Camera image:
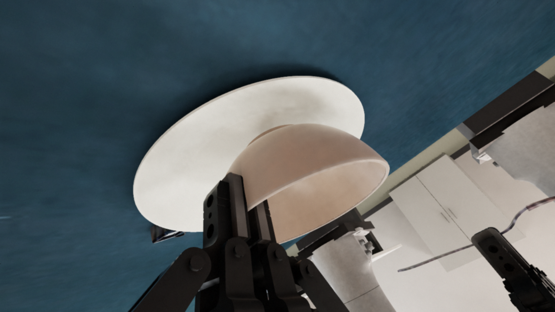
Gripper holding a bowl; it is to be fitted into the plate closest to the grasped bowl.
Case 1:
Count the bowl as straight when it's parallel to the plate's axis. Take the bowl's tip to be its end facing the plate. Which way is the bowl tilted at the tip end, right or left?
Right
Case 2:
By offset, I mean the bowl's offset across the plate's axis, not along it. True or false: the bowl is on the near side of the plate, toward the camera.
True
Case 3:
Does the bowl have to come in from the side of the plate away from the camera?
No
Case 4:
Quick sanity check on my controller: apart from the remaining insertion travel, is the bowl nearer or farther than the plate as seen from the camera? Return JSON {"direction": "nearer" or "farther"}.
{"direction": "nearer"}
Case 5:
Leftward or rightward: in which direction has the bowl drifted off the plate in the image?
Rightward
